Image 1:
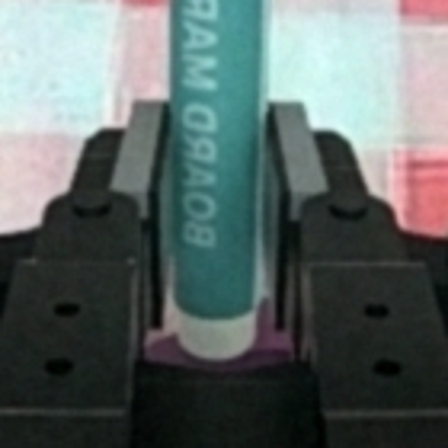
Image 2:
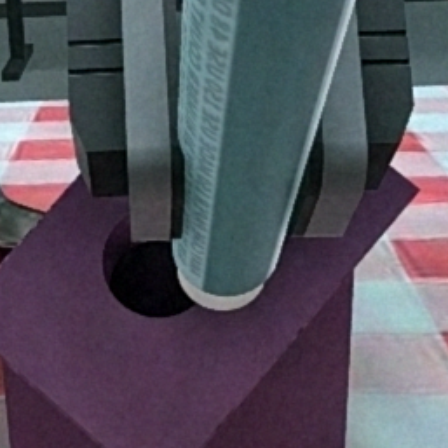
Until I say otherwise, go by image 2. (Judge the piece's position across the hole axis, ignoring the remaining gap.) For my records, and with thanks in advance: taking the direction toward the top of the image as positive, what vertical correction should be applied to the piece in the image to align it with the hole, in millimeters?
+2.2 mm

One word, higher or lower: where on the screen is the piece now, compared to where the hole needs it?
lower

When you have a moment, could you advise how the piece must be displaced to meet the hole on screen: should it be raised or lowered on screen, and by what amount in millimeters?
Raised, 2.2 mm

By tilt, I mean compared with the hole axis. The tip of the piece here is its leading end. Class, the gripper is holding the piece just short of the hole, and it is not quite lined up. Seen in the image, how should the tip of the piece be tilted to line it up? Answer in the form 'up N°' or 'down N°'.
up 13°

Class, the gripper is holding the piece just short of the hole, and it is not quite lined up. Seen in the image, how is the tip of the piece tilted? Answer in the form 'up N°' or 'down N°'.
down 13°

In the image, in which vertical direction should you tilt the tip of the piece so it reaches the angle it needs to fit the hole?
Up

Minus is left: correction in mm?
-9.9 mm

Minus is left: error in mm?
9.9 mm
